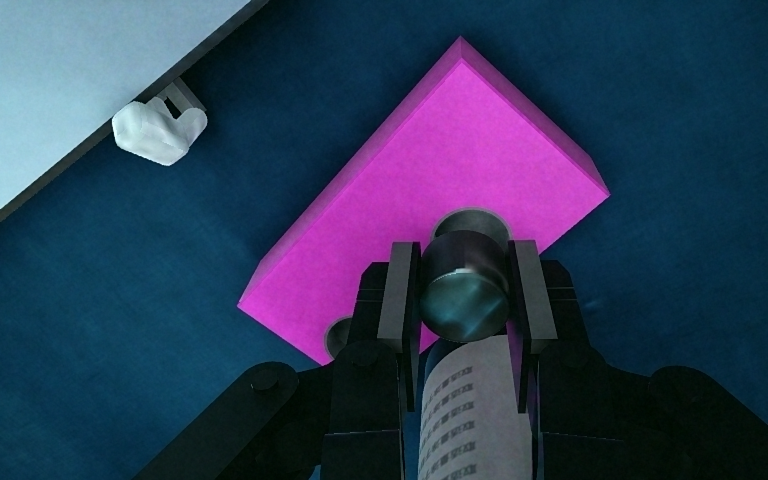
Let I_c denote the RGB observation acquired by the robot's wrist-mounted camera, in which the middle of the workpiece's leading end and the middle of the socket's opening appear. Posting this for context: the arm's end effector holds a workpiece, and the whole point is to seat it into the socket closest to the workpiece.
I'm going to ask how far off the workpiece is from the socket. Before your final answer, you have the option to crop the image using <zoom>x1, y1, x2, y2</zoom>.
<zoom>350, 20, 620, 290</zoom>
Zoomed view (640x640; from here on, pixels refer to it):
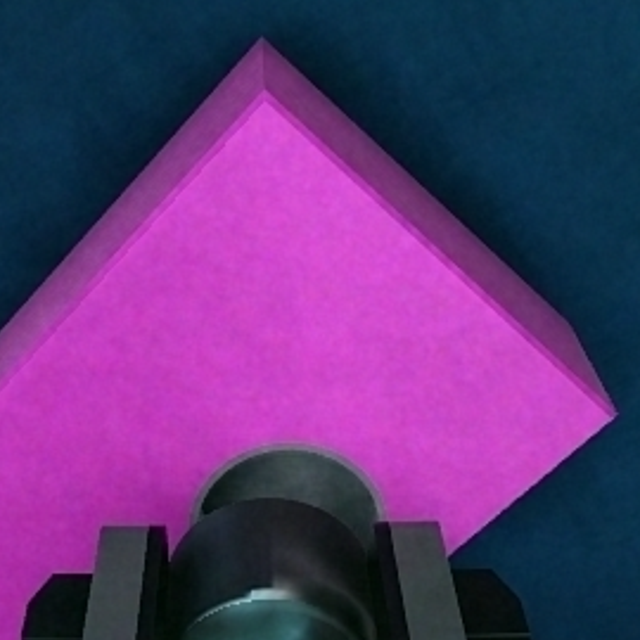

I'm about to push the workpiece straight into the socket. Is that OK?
No. Swing the workpiece's rear end 4° nearer to the camera, pivoting on its leading end. Shift the workpiece 0.0025 m to the right and 0.0073 m further from the camera. Then push it straight in.

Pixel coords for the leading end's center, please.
(268,581)

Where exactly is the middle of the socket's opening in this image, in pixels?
(287,531)

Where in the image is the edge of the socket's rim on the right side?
(379,527)

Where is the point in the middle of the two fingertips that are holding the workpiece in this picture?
(268,632)

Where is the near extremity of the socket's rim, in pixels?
(284,449)

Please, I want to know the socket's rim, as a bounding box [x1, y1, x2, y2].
[196, 450, 379, 607]

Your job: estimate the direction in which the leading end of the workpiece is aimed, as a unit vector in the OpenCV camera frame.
[0.09, -0.55, 0.83]

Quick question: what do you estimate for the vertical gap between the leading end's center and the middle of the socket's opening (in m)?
0.0240 m

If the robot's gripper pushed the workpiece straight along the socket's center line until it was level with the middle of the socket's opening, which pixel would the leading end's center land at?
(265,481)
